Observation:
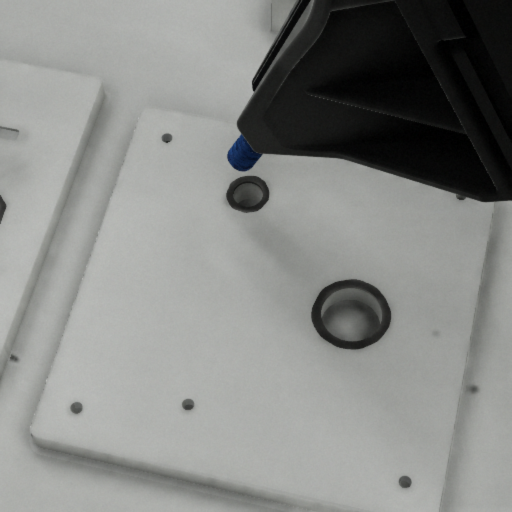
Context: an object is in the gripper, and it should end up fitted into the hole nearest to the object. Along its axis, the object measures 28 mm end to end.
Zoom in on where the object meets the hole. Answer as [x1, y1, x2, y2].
[180, 130, 300, 250]
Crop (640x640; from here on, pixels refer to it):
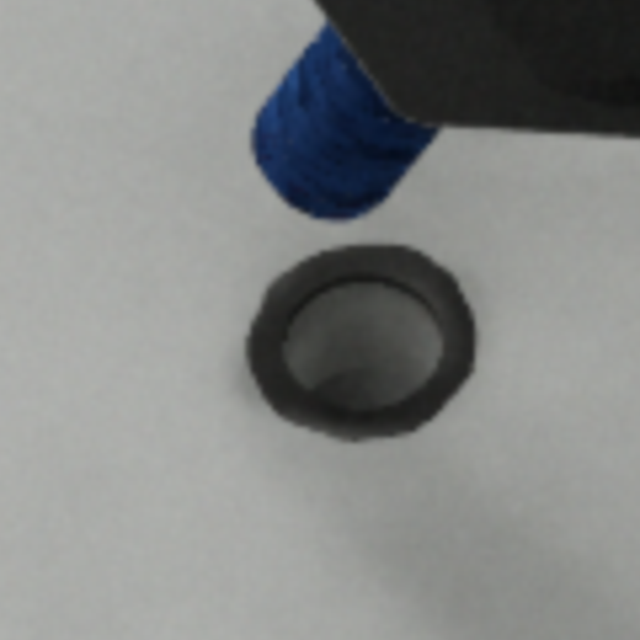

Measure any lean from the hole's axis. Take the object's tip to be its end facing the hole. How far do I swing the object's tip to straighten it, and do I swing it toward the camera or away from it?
5°, toward the camera

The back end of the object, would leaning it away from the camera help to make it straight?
Yes

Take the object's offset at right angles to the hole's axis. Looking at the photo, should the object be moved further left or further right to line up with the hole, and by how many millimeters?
Further right, 1.8 mm

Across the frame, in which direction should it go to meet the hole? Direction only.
right
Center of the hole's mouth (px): (363, 341)
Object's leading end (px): (320, 157)
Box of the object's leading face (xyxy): [248, 89, 392, 226]
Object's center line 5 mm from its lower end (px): (352, 114)
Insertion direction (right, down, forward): [0.02, 0.48, 0.87]
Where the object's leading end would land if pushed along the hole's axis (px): (330, 338)
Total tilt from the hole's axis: 22 degrees
